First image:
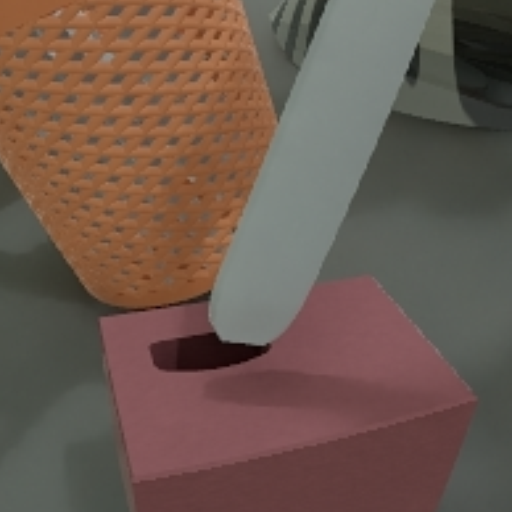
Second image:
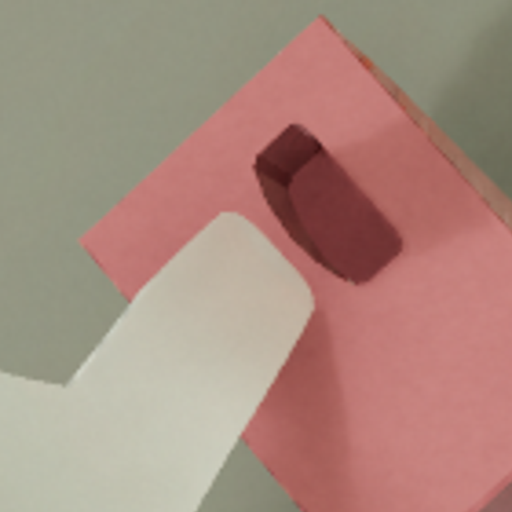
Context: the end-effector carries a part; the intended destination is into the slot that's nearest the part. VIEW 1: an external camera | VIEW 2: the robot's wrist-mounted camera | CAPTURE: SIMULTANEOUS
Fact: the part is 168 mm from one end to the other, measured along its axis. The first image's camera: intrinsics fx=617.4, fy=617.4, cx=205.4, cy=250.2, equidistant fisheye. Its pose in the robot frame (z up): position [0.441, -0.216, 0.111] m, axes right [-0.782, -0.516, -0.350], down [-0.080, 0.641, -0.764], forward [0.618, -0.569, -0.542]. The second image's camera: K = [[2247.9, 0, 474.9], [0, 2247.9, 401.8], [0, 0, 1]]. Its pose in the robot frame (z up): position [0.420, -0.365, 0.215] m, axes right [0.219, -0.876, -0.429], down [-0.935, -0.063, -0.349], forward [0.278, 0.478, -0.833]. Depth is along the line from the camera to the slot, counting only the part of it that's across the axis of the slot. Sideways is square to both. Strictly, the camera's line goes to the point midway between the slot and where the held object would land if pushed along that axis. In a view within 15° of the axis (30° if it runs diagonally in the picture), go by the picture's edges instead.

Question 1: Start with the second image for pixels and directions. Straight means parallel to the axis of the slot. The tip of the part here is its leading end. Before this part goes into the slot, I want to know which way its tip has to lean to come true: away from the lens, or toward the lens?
Toward the lens

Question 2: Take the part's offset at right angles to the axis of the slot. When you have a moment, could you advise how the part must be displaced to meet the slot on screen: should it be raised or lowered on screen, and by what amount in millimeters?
Raised, 6 mm

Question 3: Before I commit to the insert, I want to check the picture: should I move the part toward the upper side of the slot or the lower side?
Move it toward the upper side in the picture.

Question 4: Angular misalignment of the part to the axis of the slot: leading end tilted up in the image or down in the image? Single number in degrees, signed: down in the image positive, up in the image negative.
-7

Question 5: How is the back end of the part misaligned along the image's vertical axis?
Tilted down
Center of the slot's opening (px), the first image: (211, 350)
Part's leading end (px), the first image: (240, 337)
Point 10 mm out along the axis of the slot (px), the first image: (211, 288)
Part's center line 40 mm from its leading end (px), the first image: (376, 19)
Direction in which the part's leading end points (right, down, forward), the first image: [-0.33, 0.85, 0.40]
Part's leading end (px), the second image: (267, 258)
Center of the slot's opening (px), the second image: (321, 209)
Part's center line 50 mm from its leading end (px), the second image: (204, 343)
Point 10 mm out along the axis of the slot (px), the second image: (289, 188)
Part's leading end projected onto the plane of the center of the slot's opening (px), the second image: (288, 269)
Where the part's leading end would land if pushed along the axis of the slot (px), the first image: (239, 375)
